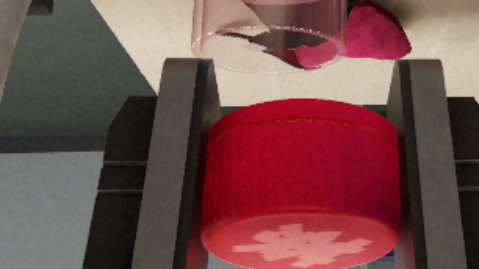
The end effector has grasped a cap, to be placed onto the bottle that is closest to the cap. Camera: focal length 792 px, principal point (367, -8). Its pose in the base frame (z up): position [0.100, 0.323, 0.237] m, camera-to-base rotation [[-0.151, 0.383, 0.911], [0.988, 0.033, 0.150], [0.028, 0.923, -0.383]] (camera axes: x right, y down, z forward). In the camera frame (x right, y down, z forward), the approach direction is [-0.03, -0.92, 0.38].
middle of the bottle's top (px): (269, 52)
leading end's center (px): (303, 141)
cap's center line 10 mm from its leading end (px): (302, 204)
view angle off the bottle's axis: 72°
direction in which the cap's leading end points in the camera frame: [-0.03, -0.82, 0.57]
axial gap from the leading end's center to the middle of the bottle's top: 14 mm
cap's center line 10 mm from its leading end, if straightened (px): (303, 207)
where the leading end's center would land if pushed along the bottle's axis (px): (303, 53)
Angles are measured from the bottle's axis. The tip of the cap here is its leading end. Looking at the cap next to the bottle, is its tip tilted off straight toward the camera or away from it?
Its tip is tilted off away from the camera.
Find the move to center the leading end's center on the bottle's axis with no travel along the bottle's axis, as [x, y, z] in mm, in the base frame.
[0.0, -5.5, 0.0]
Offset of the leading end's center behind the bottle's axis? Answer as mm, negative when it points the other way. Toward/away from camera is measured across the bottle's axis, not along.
0
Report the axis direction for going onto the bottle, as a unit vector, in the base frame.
[0.00, 0.00, -1.00]
